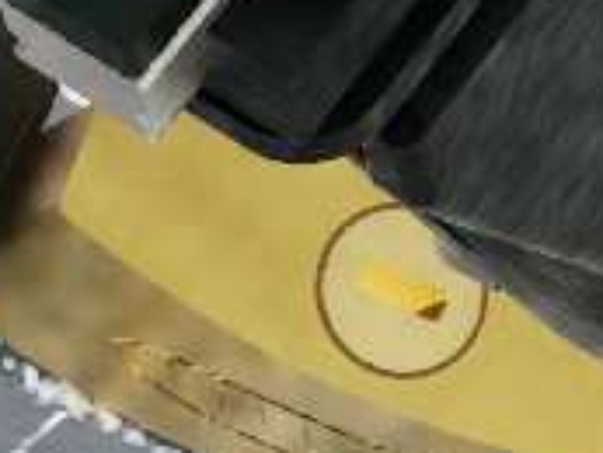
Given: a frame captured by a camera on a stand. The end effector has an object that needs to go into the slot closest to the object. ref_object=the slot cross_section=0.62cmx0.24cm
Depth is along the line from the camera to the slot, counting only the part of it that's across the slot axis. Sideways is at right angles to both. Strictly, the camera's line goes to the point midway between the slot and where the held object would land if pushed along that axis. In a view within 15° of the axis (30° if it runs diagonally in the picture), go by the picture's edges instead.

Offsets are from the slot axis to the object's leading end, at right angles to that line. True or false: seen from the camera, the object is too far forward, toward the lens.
True

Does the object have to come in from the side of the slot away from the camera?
No

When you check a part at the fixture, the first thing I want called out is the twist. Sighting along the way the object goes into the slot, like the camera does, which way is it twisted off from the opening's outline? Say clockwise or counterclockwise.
clockwise

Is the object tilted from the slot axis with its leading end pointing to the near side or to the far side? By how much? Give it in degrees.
Can't tell exactly from this view: somewhere between 25° to the near side and 10° to the far side. A closer look or another angle would help.

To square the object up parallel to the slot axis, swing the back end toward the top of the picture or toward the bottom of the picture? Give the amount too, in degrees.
Can't tell exactly from this view: probably between 13° up and 22° down. I'd look again from closer, or from another side.

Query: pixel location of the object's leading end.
(447, 247)

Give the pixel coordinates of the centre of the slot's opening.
(402, 290)

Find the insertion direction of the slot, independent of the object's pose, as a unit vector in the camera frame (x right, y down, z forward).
[-0.35, 0.10, 0.93]

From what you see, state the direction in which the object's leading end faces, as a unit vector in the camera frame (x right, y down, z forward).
[-0.48, 0.00, 0.88]

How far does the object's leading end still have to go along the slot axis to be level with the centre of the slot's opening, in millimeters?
32 mm

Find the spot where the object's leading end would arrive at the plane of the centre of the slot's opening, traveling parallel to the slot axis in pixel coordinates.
(312, 307)

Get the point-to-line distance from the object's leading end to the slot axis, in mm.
6
